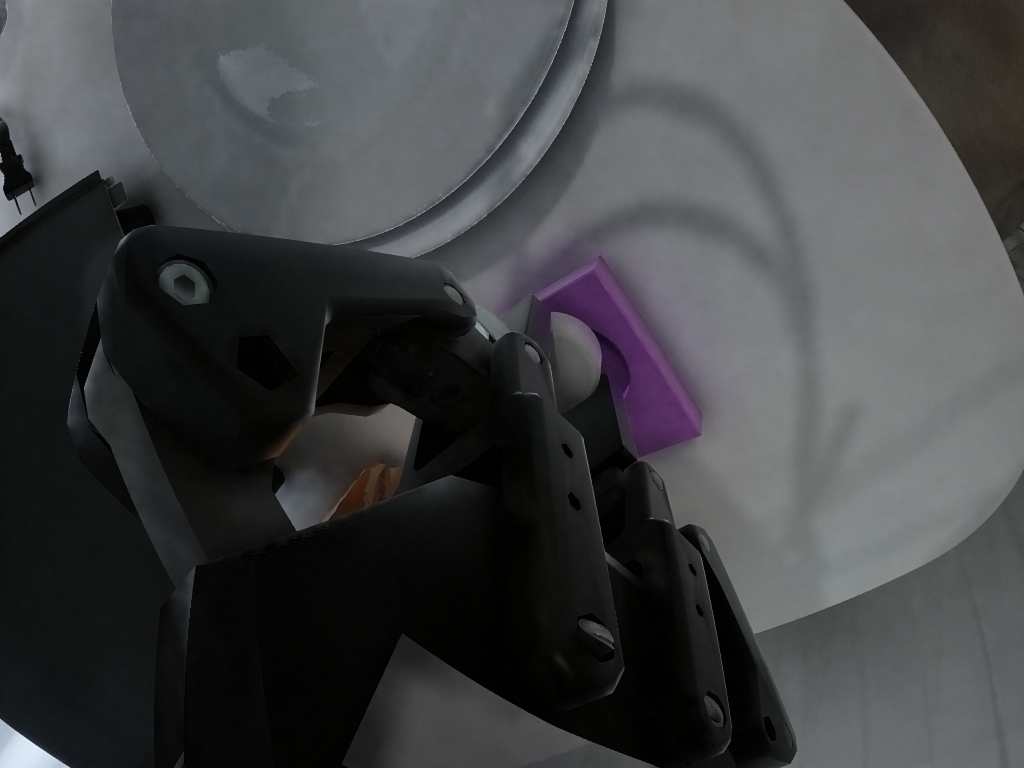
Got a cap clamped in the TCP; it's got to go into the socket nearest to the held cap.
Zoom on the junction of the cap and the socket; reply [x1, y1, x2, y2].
[410, 190, 690, 470]
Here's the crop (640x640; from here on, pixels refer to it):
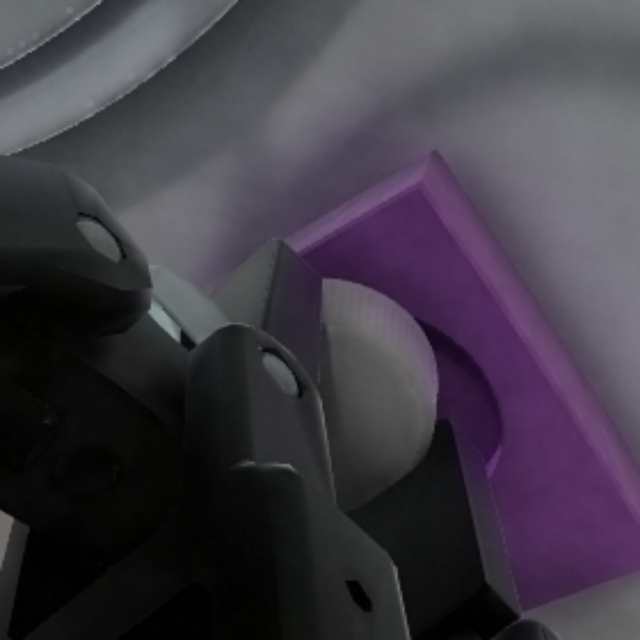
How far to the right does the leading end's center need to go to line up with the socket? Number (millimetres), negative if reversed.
8.2
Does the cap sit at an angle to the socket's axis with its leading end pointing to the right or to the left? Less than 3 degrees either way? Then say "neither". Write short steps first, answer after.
Leading end at [322, 381]
10 mm back along its center line: [318, 425]
If it were straight, that would be at [300, 424]
The difference has a component of 16.9 px to the right
At about 8.52 px/mm, that's 16.9 / 8.52 = 2.0 mm
Its tail end leans asin(2.0 / 10) = 12° that way, so its leading end points to the left
=> left
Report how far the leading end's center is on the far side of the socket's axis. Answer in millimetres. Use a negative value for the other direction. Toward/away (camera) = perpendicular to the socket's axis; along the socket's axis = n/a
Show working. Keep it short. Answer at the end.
Leading end at [322, 381], socket at [373, 422]
Gap along the axis ≈ 4.8 mm
Pushed straight in, it lands at [331, 362]
Its miss has a component of 37.6 px nearer to the camera
Scale that way ≈ 6.38 px/mm
Offset = 37.6 / 6.38 = 5.9 mm
=> -5.9
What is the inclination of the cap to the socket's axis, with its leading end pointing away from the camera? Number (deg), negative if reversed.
5
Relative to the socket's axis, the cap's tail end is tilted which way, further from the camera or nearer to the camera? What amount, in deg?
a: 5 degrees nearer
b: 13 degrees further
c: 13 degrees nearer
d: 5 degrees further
a
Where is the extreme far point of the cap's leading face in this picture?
[285, 468]
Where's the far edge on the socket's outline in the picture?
[330, 512]
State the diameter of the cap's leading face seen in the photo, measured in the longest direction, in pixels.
230 px
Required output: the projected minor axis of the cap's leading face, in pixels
196 px
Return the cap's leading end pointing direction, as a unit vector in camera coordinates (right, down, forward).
[0.11, -0.56, 0.82]
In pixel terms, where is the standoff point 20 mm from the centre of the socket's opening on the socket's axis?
[335, 514]
